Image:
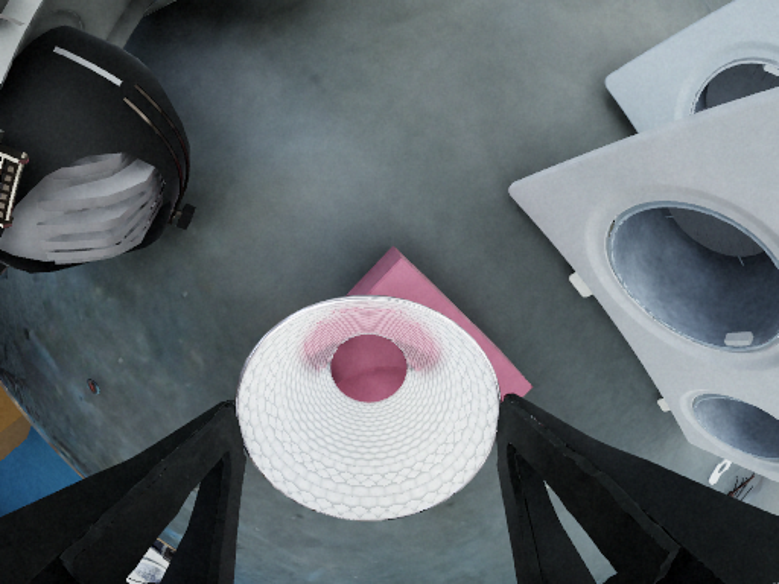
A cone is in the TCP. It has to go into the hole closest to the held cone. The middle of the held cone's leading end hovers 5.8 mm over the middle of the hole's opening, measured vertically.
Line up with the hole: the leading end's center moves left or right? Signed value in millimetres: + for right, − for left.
+5
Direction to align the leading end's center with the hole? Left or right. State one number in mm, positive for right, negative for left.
+5
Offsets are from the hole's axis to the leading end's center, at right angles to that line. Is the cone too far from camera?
No
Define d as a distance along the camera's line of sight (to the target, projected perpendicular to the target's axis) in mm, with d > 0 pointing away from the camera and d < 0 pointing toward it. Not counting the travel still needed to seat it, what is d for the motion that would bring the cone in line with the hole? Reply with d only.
29
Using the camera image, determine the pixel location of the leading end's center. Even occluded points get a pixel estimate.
(368, 369)
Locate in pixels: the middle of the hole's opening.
(384, 423)
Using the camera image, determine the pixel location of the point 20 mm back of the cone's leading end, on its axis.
(368, 394)
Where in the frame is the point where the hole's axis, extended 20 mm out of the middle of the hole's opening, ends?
(387, 453)
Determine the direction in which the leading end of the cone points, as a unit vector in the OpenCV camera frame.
[-0.05, -0.20, 0.98]
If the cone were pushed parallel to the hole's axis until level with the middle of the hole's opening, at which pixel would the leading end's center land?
(368, 362)
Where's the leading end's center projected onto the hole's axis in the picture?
(385, 431)
